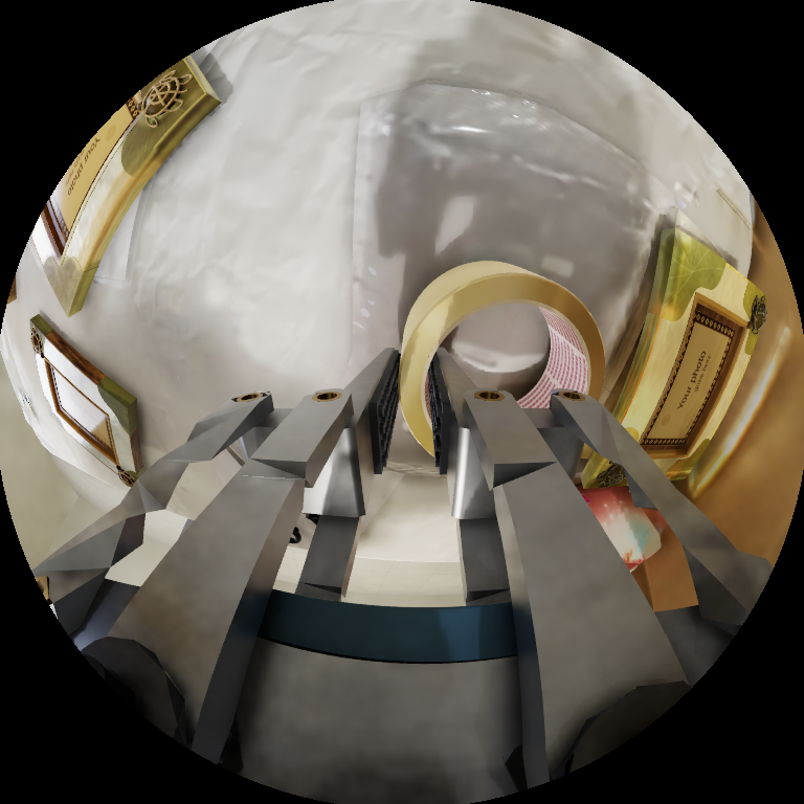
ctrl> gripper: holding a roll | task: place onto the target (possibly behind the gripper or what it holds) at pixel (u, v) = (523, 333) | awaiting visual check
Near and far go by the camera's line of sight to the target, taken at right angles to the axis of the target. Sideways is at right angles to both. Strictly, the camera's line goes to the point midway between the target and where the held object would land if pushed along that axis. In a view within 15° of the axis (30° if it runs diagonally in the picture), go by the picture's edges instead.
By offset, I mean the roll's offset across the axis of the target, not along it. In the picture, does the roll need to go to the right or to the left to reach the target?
It needs to go to the right.
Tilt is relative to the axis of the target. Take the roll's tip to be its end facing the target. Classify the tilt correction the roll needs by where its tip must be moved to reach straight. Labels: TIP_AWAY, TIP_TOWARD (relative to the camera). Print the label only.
TIP_TOWARD
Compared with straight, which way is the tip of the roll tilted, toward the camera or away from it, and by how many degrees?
Away from the camera, 5°
